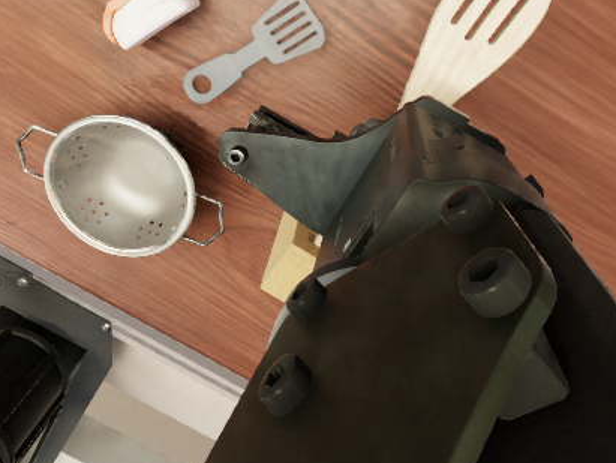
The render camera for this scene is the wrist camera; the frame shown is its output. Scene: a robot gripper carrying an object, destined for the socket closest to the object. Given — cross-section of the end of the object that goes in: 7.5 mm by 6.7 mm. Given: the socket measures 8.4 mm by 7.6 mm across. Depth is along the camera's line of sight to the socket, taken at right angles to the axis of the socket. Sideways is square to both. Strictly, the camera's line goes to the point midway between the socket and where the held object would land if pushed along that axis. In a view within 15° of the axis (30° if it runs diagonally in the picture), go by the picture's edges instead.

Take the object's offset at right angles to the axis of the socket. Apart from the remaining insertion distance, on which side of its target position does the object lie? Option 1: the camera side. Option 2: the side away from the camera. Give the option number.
1
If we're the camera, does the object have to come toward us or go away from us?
away from us
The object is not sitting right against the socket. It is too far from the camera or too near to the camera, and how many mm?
Too near to the camera, by 3.1 mm.
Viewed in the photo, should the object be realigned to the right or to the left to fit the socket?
Left
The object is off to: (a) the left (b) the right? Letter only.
b
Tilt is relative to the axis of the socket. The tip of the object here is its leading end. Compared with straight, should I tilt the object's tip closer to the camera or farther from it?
Closer to the camera.
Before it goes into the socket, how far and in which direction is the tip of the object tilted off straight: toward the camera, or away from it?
9° away from the camera
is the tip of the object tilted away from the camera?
yes
